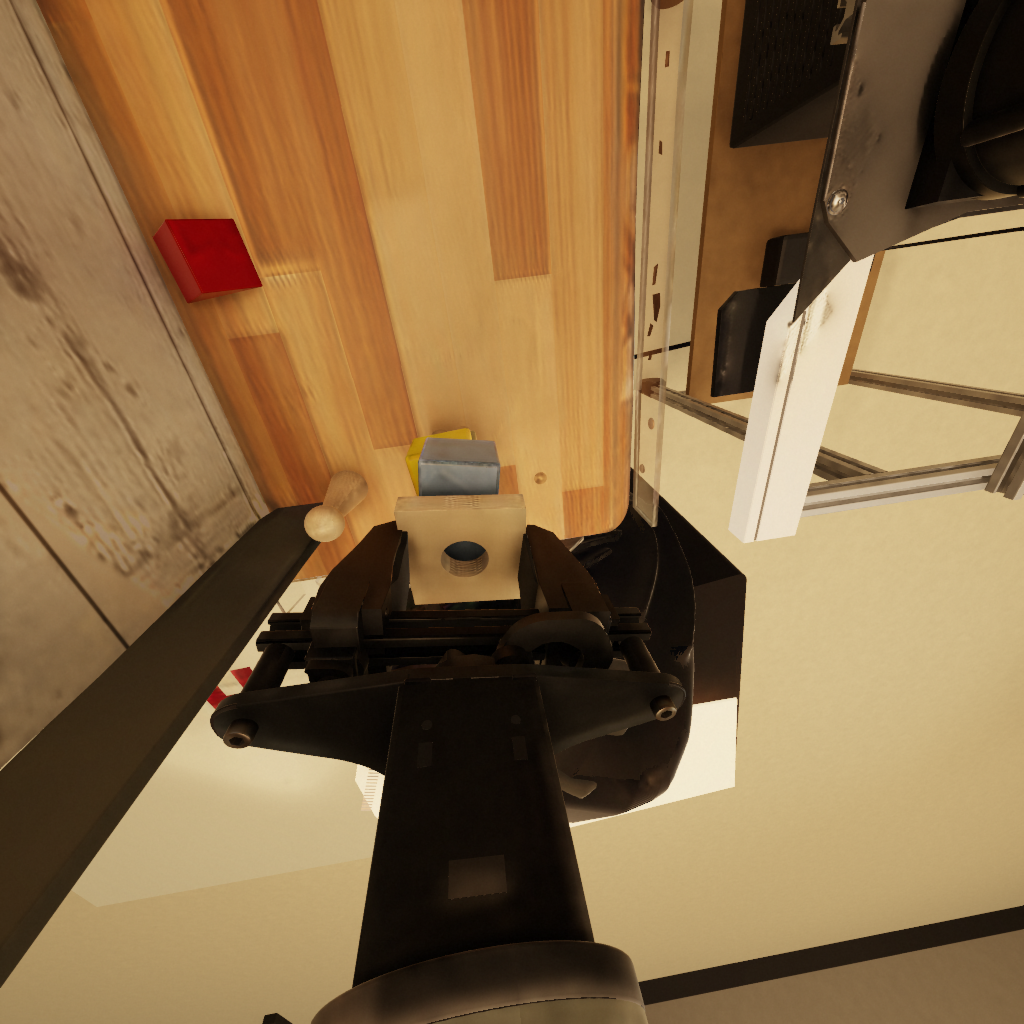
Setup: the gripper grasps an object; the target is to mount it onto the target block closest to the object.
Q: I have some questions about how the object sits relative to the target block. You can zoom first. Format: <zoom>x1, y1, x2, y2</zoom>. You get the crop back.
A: <zoom>350, 320, 620, 590</zoom>
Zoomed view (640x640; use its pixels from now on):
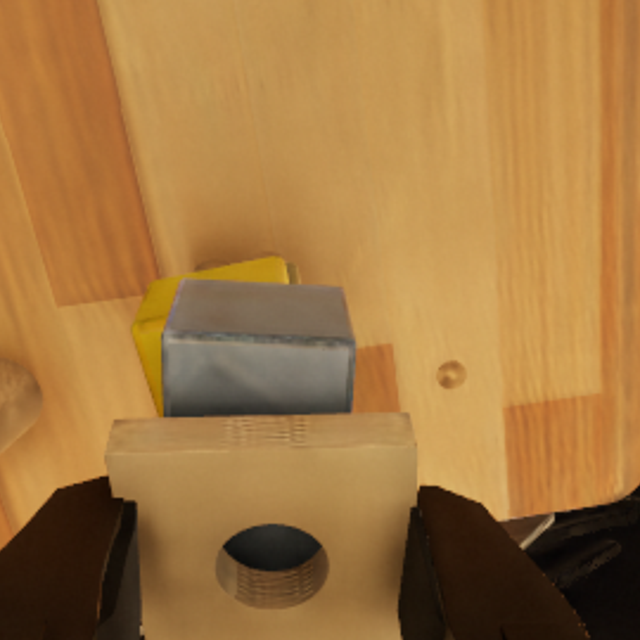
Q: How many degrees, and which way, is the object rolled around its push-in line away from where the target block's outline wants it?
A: 6.1° counterclockwise.
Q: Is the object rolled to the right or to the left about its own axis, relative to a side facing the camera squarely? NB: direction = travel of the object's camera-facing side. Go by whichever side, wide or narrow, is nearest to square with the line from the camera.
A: Left
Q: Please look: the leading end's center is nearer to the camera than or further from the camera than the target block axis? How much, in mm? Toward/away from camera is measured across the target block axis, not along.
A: 0.0 mm
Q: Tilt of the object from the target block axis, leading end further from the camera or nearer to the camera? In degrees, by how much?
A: 7.0 deg nearer
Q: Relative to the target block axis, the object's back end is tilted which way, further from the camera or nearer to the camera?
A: Further
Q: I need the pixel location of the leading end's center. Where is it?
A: (275, 529)
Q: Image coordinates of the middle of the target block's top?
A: (256, 511)
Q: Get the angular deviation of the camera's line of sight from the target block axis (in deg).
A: 30.7
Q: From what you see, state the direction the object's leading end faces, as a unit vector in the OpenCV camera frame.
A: [-0.10, -0.56, 0.82]
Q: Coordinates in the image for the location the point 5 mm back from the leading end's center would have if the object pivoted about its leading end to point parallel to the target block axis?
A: (275, 546)
